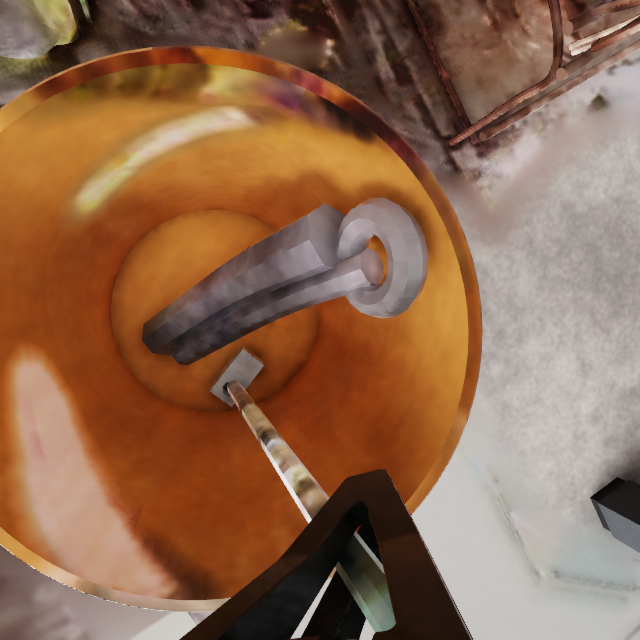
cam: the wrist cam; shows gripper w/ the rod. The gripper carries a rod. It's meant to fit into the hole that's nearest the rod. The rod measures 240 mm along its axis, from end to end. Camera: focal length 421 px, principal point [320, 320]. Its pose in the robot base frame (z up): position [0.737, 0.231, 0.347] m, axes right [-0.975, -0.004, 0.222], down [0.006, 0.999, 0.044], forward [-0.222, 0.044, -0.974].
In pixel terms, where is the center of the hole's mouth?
[229, 389]
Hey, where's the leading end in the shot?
[233, 386]
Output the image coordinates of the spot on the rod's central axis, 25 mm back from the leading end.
[239, 395]
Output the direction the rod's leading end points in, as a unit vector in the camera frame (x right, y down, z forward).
[-0.35, -0.07, 0.94]
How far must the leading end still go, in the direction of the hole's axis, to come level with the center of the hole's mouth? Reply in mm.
Can't tell exactly from nearly end-on: about 0 to 9 mm. A look from the side would help.
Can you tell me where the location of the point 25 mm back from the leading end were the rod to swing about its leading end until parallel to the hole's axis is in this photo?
[234, 394]
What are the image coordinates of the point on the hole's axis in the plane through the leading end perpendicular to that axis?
[229, 389]
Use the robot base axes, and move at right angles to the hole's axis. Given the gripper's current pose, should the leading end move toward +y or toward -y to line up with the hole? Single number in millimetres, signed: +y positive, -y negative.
2
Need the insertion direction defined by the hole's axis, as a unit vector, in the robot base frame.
[0.00, 0.00, -1.00]
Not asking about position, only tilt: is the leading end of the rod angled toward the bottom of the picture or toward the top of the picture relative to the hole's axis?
Up
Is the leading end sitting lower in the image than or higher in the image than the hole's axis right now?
Higher
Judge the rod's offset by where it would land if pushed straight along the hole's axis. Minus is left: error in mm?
3 mm
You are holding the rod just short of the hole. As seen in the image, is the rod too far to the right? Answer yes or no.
Yes
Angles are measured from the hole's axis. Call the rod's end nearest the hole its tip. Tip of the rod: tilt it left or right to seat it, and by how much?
Right by 7.4°
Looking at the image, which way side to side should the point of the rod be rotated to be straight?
Right
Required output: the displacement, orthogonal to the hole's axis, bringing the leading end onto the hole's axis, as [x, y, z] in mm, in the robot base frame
[2.8, 2.1, 0.0]
